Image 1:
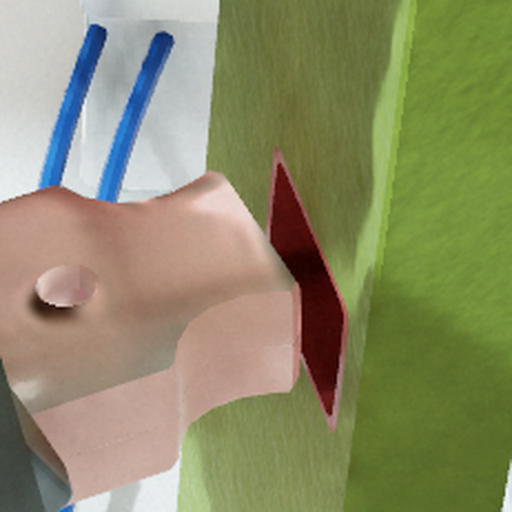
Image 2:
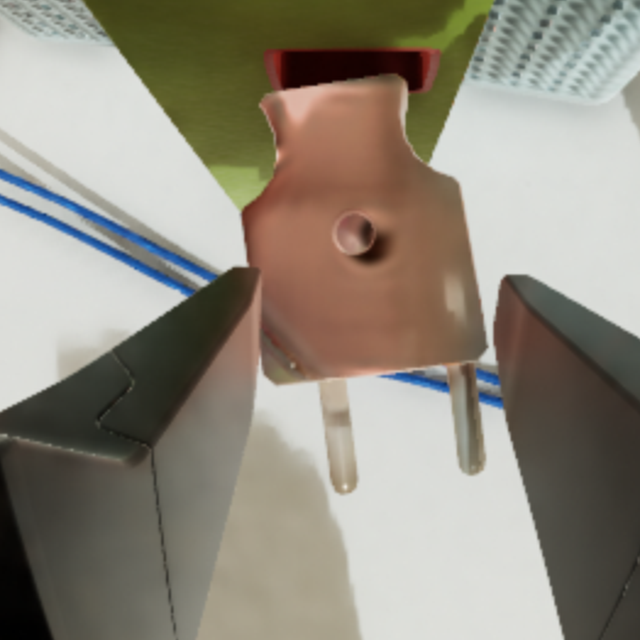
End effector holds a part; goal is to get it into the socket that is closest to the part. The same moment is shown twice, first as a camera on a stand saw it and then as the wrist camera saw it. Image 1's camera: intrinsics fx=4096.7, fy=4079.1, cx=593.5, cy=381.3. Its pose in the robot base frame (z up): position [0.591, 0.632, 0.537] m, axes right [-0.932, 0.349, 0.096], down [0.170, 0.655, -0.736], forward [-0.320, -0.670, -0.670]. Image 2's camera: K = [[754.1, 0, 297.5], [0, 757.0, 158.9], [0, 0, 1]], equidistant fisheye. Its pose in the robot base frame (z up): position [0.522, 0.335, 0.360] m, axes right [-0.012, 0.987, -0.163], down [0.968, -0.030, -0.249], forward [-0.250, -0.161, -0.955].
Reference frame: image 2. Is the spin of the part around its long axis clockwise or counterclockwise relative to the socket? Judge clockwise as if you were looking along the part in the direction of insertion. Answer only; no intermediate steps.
counterclockwise

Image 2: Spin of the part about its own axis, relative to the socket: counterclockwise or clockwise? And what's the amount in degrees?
5.6° counterclockwise

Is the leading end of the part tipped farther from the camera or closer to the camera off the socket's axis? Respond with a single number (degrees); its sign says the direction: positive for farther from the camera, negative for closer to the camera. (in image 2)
0.3
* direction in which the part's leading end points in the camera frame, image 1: [0.88, -0.25, 0.39]
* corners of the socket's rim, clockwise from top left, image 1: x=277, y=153, x=345, y=313, x=331, y=424, x=266, y=266
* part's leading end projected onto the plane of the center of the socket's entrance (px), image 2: x=335, y=72
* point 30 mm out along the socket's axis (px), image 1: x=27, y=336
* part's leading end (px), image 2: x=335, y=94
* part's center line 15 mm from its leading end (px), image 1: x=132, y=311

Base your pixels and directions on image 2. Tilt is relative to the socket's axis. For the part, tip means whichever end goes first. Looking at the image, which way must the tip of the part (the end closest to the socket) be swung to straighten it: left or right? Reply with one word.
right

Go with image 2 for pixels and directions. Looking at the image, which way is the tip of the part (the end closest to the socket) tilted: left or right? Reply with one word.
left
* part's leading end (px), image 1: x=264, y=277
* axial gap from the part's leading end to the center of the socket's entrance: 4 mm
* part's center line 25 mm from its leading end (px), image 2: x=355, y=255
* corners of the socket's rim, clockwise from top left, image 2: x=270, y=51, x=433, y=50, x=422, y=90, x=280, y=91
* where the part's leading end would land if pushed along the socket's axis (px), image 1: x=297, y=271
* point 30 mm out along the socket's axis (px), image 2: x=353, y=266
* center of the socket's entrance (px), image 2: x=352, y=72
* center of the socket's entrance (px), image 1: x=304, y=289

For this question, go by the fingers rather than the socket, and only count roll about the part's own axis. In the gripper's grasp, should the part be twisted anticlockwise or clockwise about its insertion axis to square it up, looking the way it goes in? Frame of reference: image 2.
Clockwise

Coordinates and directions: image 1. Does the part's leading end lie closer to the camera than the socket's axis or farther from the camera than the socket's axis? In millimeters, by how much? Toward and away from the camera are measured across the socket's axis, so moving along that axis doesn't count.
2 mm farther

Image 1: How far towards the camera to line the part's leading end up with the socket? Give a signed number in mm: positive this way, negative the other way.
2
